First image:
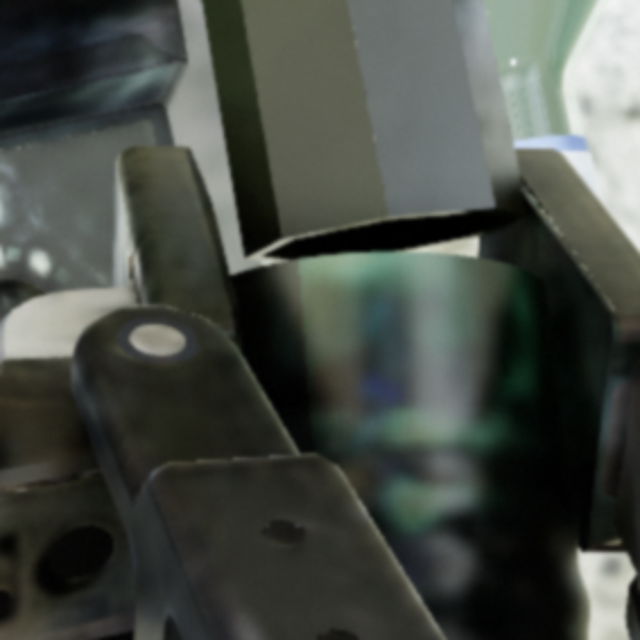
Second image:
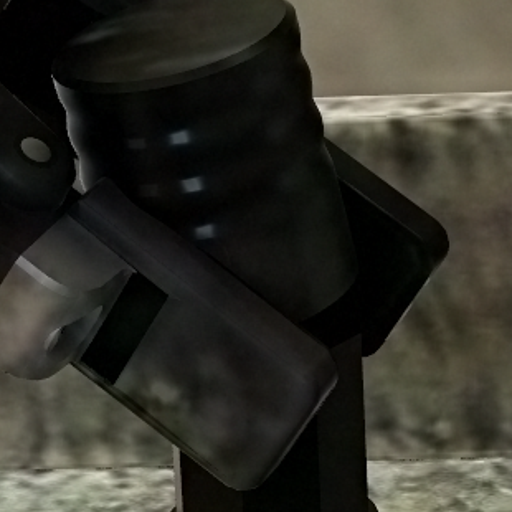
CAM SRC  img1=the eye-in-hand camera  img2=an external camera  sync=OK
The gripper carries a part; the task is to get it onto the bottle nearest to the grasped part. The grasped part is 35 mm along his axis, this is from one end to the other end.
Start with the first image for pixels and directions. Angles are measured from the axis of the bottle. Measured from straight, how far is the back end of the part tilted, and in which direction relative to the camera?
9.7°, toward the camera
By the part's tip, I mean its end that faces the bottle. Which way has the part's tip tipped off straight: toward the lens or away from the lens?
Away from the lens, by 9.7°.
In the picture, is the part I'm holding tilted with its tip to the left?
No
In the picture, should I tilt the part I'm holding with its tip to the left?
Yes
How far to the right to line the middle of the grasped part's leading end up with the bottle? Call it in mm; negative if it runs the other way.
2.6
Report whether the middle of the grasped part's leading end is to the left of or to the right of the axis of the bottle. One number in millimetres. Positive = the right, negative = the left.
-2.6
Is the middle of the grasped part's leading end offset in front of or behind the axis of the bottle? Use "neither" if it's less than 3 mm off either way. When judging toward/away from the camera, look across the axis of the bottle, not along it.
neither
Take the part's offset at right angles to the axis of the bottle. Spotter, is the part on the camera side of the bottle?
Yes
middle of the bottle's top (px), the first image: [384, 238]
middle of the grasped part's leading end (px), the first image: [366, 301]
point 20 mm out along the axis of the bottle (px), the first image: [426, 462]
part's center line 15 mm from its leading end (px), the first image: [381, 471]
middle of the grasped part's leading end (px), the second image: [239, 292]
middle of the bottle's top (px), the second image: [262, 327]
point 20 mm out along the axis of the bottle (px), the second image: [254, 177]
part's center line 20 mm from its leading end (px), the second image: [201, 147]
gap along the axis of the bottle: 5.7 mm
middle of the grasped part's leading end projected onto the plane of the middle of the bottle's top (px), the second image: [241, 334]
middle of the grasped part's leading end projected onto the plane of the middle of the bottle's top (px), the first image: [355, 239]
